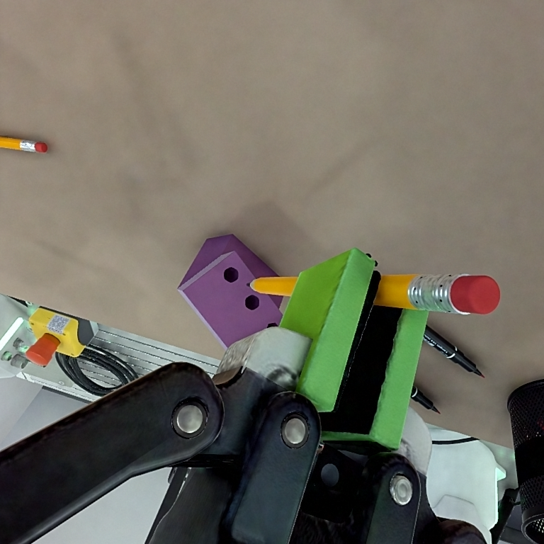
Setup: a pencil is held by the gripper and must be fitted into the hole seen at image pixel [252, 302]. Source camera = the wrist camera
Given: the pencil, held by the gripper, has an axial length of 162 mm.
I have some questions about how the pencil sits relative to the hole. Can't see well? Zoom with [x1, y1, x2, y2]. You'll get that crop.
[190, 210, 290, 310]
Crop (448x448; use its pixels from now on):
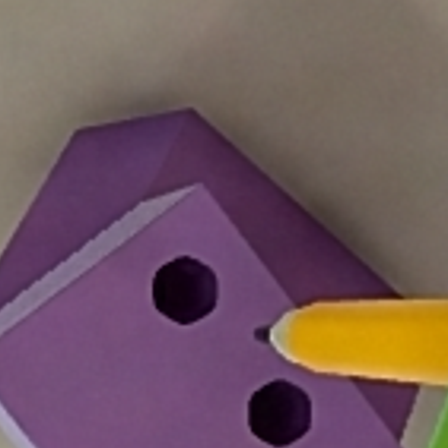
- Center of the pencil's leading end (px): [259, 334]
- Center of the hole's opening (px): [280, 413]
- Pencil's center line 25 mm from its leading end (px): [316, 336]
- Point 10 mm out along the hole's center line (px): [298, 417]
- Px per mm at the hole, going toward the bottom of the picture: 7.6
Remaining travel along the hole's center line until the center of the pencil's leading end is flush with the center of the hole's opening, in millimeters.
Can't tell exactly when looking along the axis: probably 0 to 25 mm. A look from the side would help.
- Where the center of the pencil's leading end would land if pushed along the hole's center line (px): [222, 332]
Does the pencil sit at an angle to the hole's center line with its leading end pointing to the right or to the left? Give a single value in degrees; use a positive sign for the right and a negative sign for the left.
-1
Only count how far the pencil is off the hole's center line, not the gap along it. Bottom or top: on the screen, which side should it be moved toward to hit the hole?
bottom
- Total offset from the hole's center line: 13.2 mm
